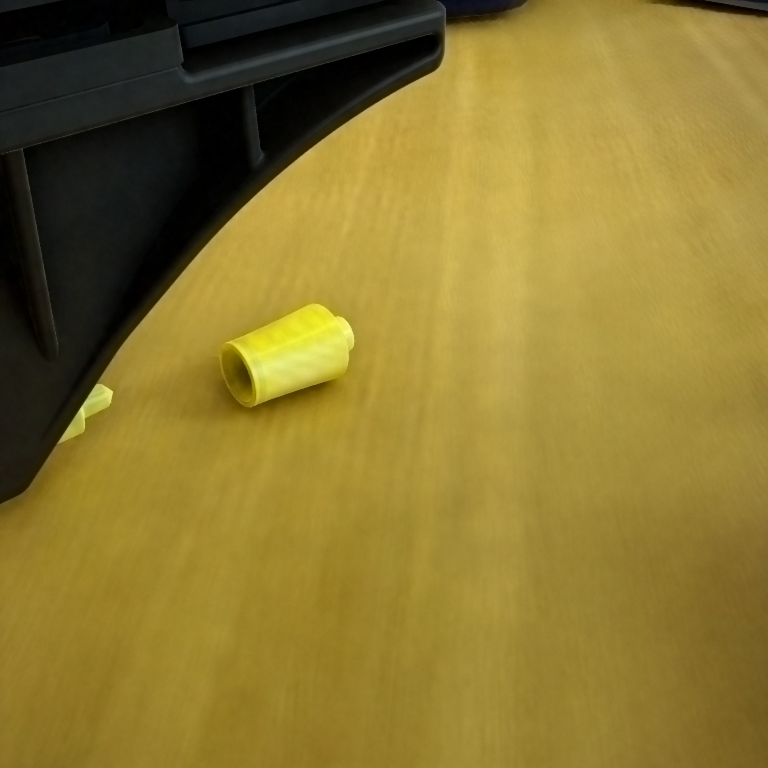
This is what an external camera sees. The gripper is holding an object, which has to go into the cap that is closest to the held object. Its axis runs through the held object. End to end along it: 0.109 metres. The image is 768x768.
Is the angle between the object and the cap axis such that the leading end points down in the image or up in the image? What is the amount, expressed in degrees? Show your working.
Leading end at [113, 391]
10 mm back along its center line: [67, 408]
If it were straight, that would be at [67, 408]
The difference has a component of 0.1 px up in the image
At about 4.86 px/mm, that's 0.1 / 4.86 = 0.0 mm
Its back end leans asin(0.0 / 10) = 0° that way
Answer: 0°

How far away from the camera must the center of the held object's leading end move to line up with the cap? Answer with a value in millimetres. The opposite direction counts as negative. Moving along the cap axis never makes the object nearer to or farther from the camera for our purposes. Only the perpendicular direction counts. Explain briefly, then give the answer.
Leading end at [113, 391], cap at [237, 375]
Gap along the axis ≈ 25.7 mm
Pushed straight in, it lands at [218, 351]
Its miss has a component of 8.3 px farther from the camera
Scale that way ≈ 1.75 px/mm
Offset = 8.3 / 1.75 = 4.7 mm
Answer: -4.7
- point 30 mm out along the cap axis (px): [111, 425]
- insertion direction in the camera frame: [0.77, -0.35, 0.54]
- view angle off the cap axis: 66°
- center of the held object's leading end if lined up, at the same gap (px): [131, 418]
